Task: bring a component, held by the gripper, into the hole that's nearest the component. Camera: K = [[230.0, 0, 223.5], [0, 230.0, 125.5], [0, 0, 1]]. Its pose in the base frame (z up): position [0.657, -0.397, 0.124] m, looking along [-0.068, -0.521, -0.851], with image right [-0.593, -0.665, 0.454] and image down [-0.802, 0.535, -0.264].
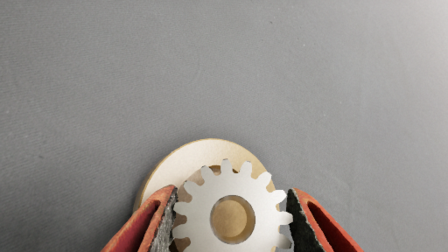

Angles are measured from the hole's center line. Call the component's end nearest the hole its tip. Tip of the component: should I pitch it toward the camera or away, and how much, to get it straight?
Toward, 26°
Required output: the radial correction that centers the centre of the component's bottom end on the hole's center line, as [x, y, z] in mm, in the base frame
[0.7, -0.5, 0.0]
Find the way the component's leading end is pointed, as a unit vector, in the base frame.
[-0.34, -0.28, -0.90]
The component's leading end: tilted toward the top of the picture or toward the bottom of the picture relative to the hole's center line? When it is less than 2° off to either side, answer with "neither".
neither
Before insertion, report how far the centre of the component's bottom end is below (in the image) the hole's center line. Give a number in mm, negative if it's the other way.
1
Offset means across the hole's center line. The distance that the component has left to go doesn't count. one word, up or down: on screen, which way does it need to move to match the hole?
up
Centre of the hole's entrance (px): x=219, y=214
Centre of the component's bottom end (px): x=229, y=218
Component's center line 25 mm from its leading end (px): x=232, y=218
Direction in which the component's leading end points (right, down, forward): [-0.02, 0.36, 0.93]
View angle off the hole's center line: 26°
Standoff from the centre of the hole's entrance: 11 mm
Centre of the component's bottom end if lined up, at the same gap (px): x=229, y=216
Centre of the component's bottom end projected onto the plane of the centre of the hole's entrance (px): x=219, y=216
